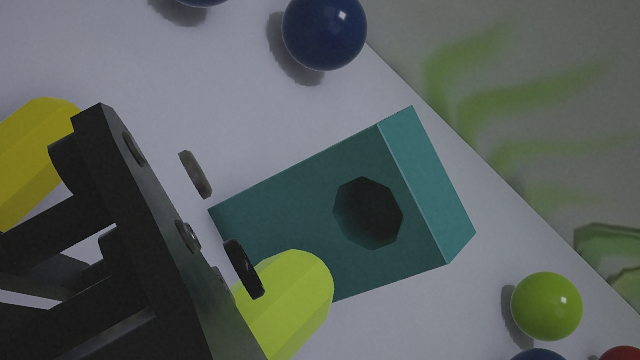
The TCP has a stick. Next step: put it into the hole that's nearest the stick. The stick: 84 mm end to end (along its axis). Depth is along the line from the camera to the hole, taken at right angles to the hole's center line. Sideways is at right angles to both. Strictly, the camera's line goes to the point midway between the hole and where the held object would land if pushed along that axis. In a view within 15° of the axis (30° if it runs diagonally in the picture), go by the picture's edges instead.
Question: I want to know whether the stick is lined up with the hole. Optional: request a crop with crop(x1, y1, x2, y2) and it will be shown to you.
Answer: crop(230, 120, 460, 350)
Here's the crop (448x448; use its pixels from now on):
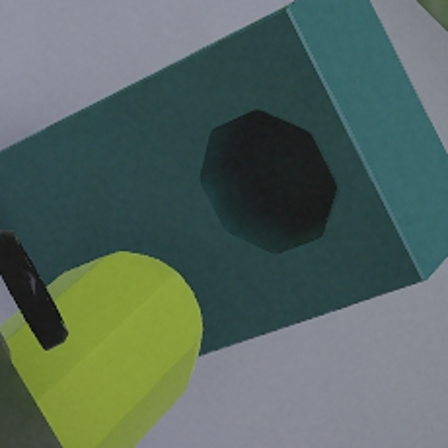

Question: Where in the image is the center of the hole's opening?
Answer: [266, 183]

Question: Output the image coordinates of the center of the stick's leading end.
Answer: [152, 304]

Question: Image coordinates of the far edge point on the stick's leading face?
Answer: [116, 332]

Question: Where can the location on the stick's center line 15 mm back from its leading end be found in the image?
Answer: [86, 367]

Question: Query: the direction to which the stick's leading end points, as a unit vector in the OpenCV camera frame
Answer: [0.49, -0.36, 0.79]

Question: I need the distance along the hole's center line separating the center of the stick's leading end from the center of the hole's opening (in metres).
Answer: 0.028 m

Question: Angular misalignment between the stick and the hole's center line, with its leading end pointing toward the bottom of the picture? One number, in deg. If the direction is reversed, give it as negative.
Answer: -3

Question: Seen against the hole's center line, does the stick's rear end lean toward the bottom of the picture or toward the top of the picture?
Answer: Down

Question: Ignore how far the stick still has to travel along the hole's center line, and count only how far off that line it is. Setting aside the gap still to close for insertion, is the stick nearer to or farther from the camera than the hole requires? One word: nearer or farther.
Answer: farther

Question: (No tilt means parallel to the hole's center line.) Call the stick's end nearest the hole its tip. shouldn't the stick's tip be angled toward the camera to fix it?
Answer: no
